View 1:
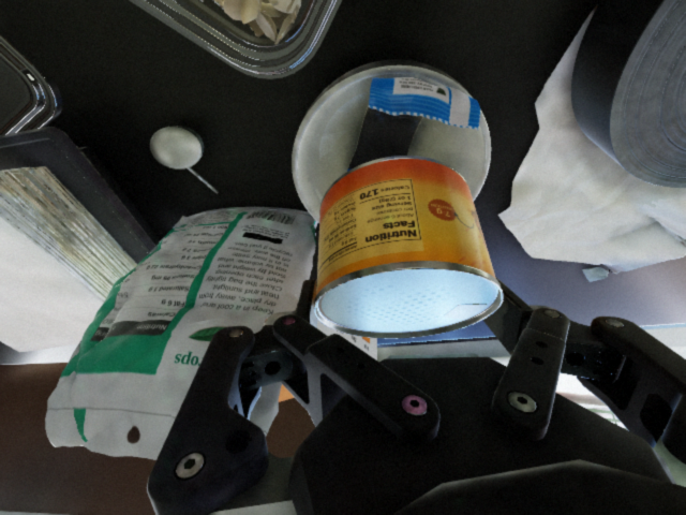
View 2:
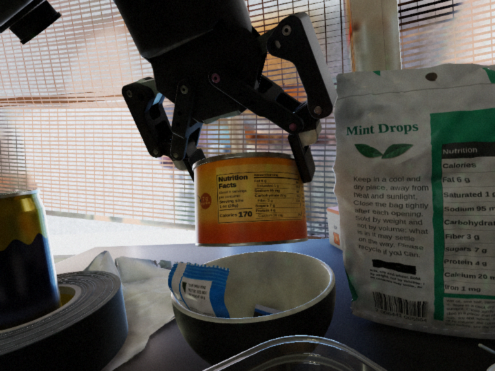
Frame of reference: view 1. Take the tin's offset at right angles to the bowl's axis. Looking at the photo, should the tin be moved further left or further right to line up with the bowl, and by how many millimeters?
Further left, 1.1 mm
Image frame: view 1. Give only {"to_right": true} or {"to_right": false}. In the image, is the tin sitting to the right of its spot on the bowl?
{"to_right": true}
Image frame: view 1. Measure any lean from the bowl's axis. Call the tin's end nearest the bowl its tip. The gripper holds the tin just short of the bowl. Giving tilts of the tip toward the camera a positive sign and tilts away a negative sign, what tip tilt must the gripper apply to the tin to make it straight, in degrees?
-14°
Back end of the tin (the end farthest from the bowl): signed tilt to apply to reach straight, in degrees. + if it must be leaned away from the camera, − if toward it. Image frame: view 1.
-14°
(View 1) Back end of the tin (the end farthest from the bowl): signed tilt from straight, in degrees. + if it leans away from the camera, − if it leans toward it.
14°
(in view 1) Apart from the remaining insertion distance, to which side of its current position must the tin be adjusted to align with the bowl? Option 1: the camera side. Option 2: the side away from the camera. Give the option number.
1
